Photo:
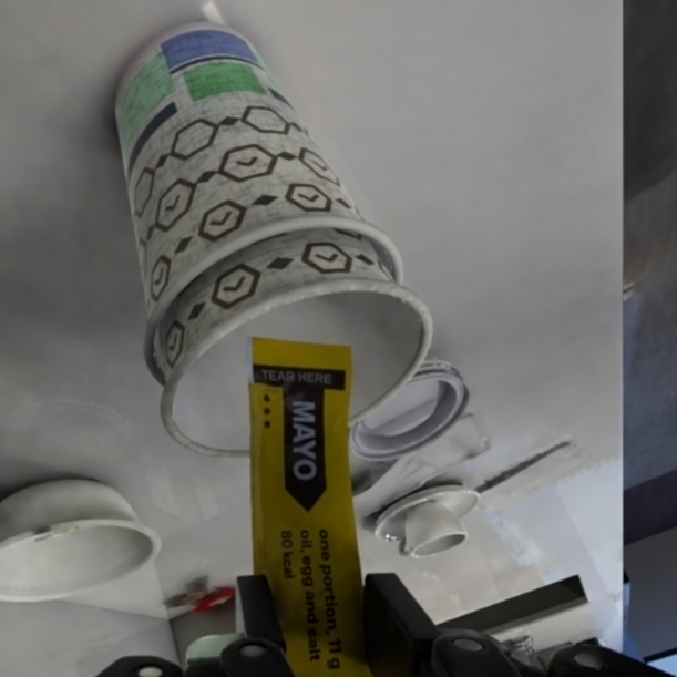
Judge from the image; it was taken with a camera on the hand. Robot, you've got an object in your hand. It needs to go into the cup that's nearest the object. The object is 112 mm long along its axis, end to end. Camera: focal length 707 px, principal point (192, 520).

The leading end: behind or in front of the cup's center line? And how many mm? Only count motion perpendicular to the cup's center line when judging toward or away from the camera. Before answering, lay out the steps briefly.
Leading end at (298, 340), cup at (296, 385)
Gap along the axis ≈ 6.0 mm
Pushed straight in, it lands at (292, 323)
Its miss has a component of 58.0 px toward the viewer
Scale that way ≈ 1.77 px/mm
Offset = 58.0 / 1.77 = 32.8 mm
Answer: in front, 32.8 mm
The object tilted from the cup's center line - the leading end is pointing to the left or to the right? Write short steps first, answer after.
Leading end at (298, 340)
50 mm back along its center line: (308, 509)
If it were straight, that would be at (360, 498)
The difference has a component of 52.2 px to the left
At about 4.02 px/mm, that's 52.2 / 4.02 = 13.0 mm
Its back end leans asin(13.0 / 50) = 15° that way, so its leading end points to the right
Answer: right
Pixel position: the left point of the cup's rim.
(177, 434)
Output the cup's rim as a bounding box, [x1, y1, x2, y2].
[171, 292, 423, 453]
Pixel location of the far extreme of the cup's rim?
(317, 437)
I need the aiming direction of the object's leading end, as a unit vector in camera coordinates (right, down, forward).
[0.00, -0.95, 0.32]
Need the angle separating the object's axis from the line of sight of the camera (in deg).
57°
